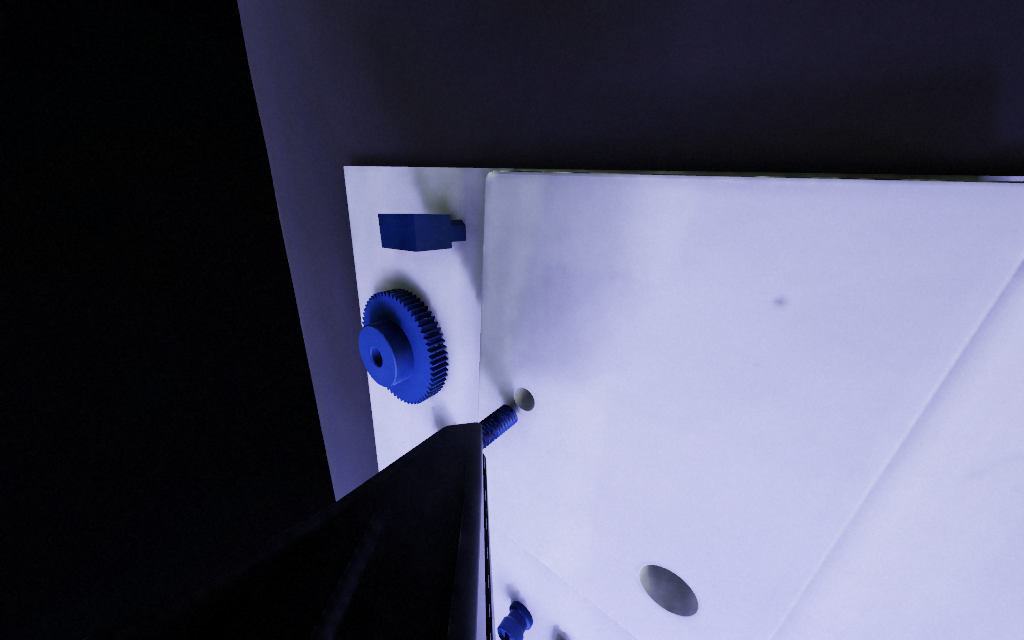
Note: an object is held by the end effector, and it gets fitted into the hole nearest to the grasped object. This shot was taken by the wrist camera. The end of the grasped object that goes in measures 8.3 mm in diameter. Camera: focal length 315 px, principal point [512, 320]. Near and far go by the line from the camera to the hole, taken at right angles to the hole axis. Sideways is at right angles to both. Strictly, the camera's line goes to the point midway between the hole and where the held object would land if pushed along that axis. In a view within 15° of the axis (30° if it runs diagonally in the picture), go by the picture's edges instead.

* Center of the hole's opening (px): [523, 399]
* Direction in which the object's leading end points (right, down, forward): [0.69, -0.37, 0.62]
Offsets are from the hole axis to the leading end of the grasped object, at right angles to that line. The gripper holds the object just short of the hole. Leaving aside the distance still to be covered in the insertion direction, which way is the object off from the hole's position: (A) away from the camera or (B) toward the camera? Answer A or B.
A
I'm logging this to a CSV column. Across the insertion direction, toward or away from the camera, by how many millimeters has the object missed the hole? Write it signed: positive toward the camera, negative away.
-8
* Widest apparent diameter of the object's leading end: 22 px
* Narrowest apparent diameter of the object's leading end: 11 px
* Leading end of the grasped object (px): [509, 413]
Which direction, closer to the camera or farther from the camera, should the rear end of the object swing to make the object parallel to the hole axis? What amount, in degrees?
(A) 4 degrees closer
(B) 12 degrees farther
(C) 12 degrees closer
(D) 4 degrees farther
C
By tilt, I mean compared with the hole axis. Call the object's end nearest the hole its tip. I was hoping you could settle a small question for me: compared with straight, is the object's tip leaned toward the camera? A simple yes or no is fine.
Yes
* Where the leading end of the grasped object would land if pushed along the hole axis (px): [514, 410]
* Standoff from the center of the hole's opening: 3 mm
